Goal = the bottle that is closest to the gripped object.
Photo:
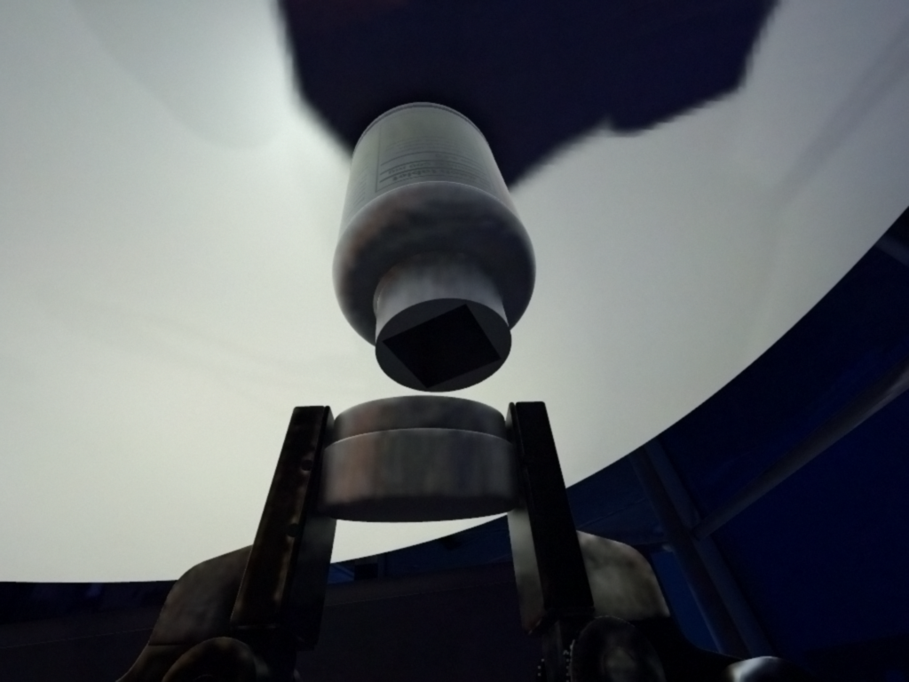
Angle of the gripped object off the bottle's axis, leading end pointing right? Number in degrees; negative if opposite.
+3.8
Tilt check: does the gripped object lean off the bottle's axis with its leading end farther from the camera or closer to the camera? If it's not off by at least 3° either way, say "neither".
Closer
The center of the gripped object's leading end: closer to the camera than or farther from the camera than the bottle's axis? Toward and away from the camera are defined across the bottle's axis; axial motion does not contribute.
Farther
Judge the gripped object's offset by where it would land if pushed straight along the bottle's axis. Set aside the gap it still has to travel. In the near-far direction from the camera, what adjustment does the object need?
Move it nearer the camera.
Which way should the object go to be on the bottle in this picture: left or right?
right
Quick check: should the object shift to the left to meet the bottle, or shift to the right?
It should shift to the right.
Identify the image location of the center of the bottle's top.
(444, 350)
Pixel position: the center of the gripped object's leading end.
(420, 427)
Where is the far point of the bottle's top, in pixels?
(446, 392)
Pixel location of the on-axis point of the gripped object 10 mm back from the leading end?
(420, 474)
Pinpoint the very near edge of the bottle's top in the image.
(441, 297)
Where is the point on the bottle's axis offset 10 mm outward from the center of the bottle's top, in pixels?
(448, 384)
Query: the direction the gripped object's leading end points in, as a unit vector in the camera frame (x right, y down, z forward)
[-0.04, -0.87, 0.50]
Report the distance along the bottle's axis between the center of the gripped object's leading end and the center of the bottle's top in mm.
16.0 mm
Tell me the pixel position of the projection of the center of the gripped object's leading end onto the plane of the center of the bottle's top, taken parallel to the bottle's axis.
(417, 370)
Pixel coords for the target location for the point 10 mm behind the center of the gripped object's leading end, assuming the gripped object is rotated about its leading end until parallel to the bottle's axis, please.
(423, 470)
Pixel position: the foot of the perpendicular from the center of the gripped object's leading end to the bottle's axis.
(451, 407)
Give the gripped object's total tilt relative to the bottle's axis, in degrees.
14.7
